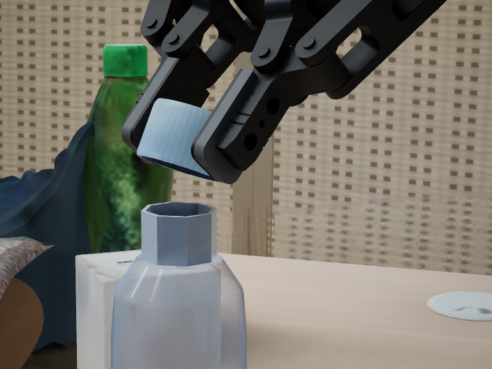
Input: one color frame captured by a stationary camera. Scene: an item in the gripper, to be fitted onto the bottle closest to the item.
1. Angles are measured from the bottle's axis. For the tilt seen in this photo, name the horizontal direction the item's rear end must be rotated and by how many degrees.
Left, 18°

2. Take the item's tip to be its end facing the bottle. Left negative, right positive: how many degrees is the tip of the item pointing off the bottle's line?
-18°

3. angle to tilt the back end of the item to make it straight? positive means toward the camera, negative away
+14°

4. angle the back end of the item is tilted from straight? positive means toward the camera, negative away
-14°

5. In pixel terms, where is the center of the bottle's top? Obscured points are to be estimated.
(179, 209)

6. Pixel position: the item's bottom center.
(179, 168)

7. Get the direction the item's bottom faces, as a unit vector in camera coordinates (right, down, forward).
[-0.30, 0.95, -0.07]

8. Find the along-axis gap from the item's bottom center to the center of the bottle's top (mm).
15.4

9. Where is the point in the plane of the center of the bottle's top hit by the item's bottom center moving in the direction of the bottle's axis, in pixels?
(179, 209)

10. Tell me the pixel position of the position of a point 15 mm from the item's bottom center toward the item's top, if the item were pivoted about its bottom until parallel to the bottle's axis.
(179, 128)
